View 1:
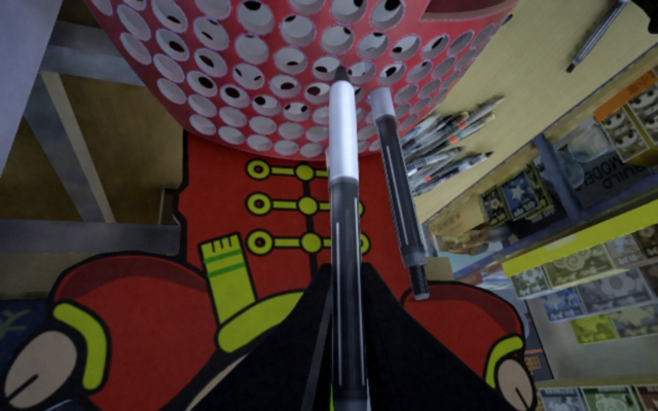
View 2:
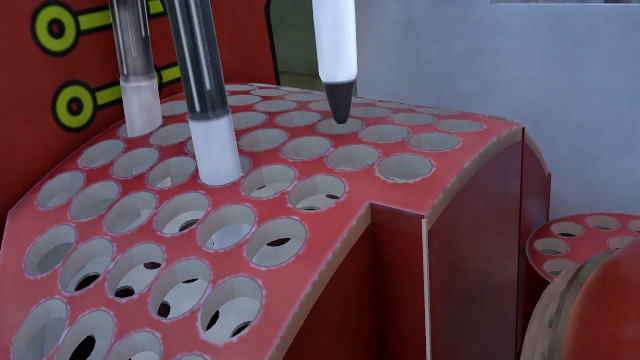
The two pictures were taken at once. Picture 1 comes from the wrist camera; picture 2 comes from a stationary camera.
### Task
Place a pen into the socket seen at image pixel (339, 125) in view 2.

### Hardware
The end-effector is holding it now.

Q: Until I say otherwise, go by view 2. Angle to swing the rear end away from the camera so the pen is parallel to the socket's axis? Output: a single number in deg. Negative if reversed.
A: -6
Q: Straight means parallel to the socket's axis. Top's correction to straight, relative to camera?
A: 6° toward the camera.
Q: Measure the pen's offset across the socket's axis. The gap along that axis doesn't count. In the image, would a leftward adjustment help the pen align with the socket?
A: Yes
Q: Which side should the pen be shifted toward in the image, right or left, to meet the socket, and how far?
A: Left, 0.6 mm
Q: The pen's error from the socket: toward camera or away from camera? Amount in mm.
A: Toward camera, 6.4 mm.
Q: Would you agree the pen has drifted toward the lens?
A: Yes
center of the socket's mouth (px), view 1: (326, 68)
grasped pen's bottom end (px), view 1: (341, 67)
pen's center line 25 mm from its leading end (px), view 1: (342, 113)
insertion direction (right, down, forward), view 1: [-0.11, -0.89, 0.45]
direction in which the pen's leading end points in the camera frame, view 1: [0.00, -0.90, 0.43]
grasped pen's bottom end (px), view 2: (341, 123)
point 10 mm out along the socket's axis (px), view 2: (337, 91)
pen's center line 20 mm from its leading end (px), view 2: (336, 48)
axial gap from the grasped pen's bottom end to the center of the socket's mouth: 2.9 mm
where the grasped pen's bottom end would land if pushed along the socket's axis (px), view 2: (342, 133)
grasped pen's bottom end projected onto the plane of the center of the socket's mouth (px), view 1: (340, 63)
